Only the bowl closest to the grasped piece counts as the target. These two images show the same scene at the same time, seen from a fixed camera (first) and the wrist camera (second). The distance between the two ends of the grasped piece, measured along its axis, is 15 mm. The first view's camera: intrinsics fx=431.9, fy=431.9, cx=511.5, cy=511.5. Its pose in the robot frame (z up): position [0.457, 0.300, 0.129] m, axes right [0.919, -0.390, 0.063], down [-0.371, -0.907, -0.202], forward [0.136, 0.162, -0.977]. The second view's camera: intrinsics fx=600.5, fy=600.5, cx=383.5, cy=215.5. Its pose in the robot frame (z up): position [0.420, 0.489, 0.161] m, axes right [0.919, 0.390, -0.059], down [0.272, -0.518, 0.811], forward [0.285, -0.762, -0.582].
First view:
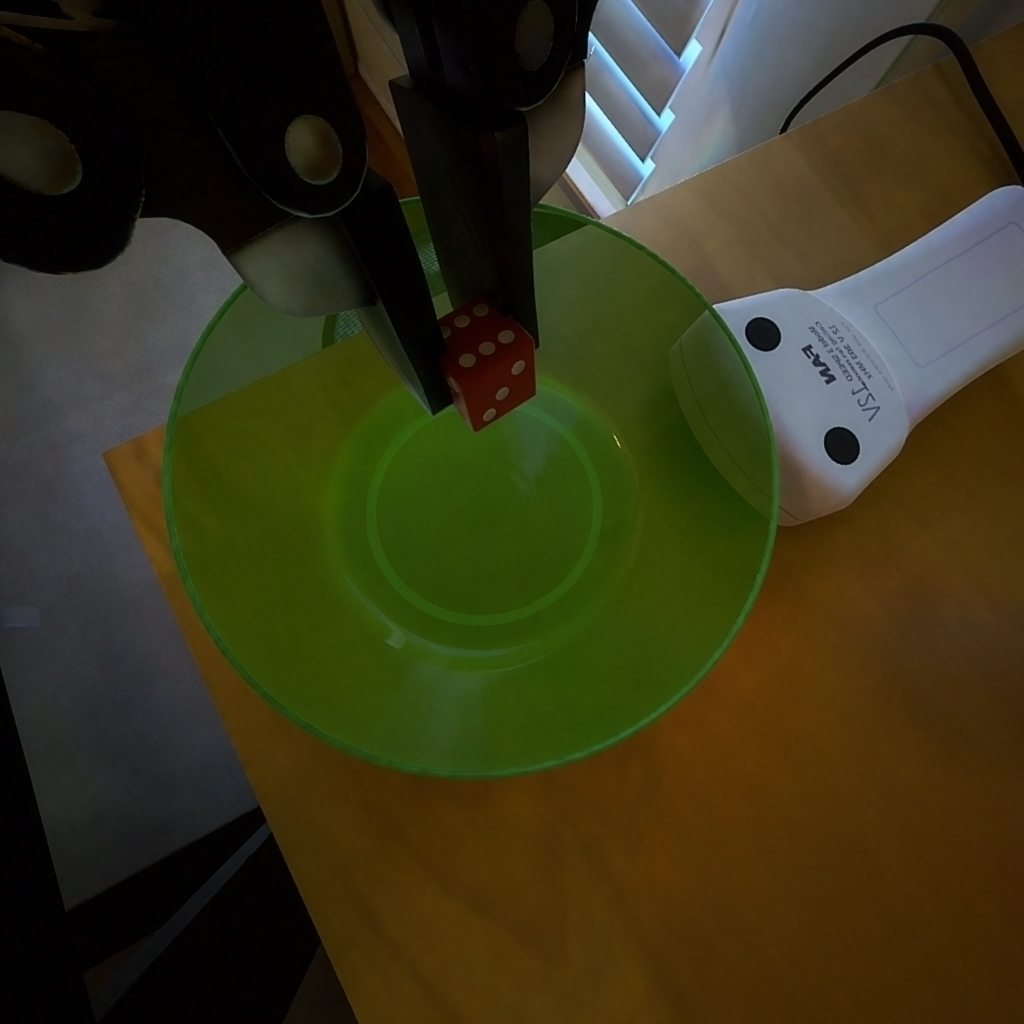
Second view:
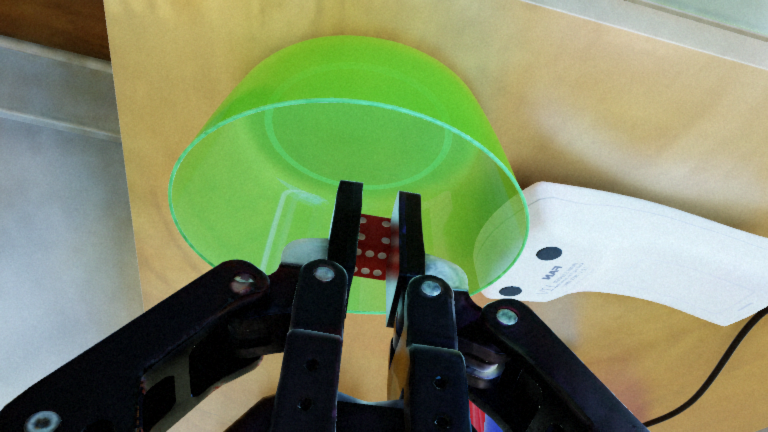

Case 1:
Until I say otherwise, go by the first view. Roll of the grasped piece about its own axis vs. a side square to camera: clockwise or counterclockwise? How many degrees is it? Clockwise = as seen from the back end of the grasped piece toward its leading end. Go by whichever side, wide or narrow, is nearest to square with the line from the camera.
24° counterclockwise
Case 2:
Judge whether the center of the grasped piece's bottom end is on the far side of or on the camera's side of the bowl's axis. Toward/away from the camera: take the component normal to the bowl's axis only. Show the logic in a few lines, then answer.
The first view: leading end at [486, 390], bowl at [483, 443]
The second view: leading end at [369, 230], bowl at [349, 232]
Let g be the gap along the axis, d the offset away from the first view's camera, and s the offset to the right in the first view
s ≈ 0.6 mm
In the first view it looks 10.0 mm out along the axis: 0.35 g + 0.94 d - 0.01 s = 10.0
In the second view it looks -1.2 mm out along the axis: 0.83 g - 0.43 d + 0.35 s = -1.2
Solving: g = 3.2 mm, d = 9.5 mm
Answer: Far side
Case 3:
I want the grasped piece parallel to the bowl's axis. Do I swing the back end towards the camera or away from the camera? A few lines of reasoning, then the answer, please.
If it were straight, the grasped piece would be seen about 27° from end-on
It's seen about 39° from end-on
Its back end leans 39 - 27 = 12° away from the camera, so its leading end points towards the camera
Answer: Towards
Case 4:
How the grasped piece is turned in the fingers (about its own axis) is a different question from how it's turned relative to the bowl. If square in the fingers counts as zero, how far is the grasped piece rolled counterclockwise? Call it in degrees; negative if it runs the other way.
-2
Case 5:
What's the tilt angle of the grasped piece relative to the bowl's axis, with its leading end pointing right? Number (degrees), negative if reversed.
8
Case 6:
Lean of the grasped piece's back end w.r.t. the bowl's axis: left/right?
Left
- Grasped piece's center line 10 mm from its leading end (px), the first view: [478, 353]
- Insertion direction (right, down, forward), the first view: [-0.06, 0.20, 0.98]
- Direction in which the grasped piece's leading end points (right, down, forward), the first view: [0.08, 0.38, 0.92]
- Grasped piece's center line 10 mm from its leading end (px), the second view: [368, 252]
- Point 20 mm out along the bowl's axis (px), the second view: [343, 284]
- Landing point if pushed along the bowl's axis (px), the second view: [370, 222]
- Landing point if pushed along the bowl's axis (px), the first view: [486, 398]
